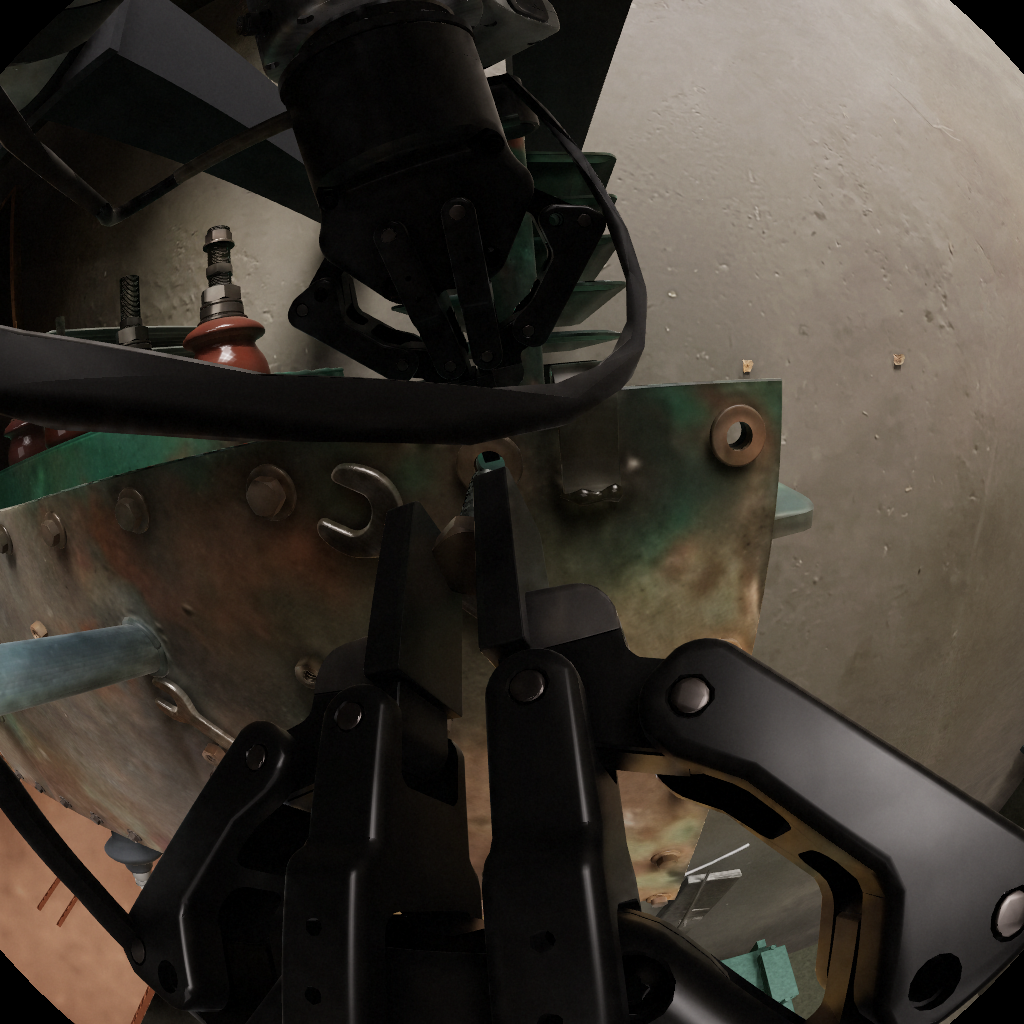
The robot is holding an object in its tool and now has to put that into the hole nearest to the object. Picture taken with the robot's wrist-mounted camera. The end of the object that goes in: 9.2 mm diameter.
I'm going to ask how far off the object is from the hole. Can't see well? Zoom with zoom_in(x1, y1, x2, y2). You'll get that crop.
zoom_in(430, 400, 540, 510)
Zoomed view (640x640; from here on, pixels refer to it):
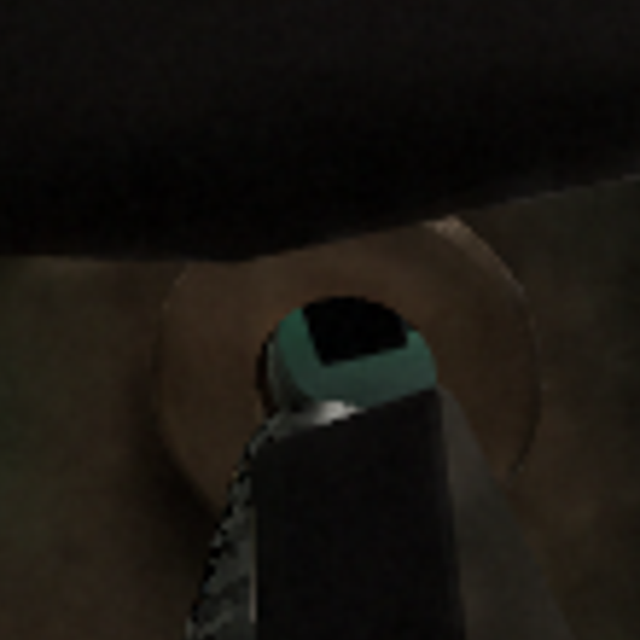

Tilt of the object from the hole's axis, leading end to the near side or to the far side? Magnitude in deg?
Can't tell exactly from this view: probably between 26 deg to the near side and 6 deg to the far side. A closer look or another angle would help.

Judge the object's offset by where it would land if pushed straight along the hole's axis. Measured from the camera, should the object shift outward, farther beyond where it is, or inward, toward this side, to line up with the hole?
Outward

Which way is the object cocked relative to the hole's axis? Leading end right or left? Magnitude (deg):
Hard to tell from this view: probably between 27 deg left and 6 deg right. I'd look again from closer, or from another side.

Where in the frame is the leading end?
[327, 484]

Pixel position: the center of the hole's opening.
[344, 386]

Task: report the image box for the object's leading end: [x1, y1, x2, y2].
[236, 396, 419, 571]

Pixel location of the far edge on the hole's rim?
[323, 471]

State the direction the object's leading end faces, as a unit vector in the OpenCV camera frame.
[0.02, -0.39, 0.92]

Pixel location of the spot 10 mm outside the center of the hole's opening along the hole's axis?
[332, 433]

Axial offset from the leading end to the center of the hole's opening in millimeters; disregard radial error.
31.4 mm

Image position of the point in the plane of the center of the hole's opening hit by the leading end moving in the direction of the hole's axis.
[367, 323]
